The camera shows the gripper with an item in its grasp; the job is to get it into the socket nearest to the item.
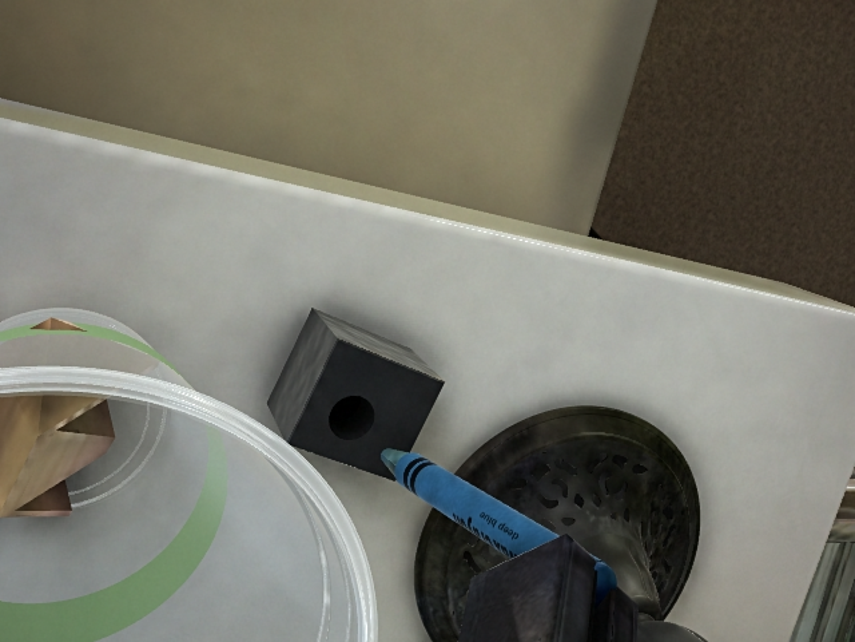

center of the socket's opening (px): (351, 418)
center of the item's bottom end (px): (386, 454)
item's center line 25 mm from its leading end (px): (436, 486)
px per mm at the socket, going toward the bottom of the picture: 3.9
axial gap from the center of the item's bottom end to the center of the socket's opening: 8 mm
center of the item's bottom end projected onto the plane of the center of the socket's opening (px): (377, 442)
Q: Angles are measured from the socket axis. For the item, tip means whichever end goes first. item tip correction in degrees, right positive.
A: 8
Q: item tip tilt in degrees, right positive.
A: -8
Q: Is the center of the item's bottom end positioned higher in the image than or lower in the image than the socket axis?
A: lower
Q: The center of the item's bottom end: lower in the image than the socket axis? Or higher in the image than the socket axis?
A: lower
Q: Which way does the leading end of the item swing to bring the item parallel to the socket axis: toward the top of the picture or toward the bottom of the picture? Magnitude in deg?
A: up, 7 degrees
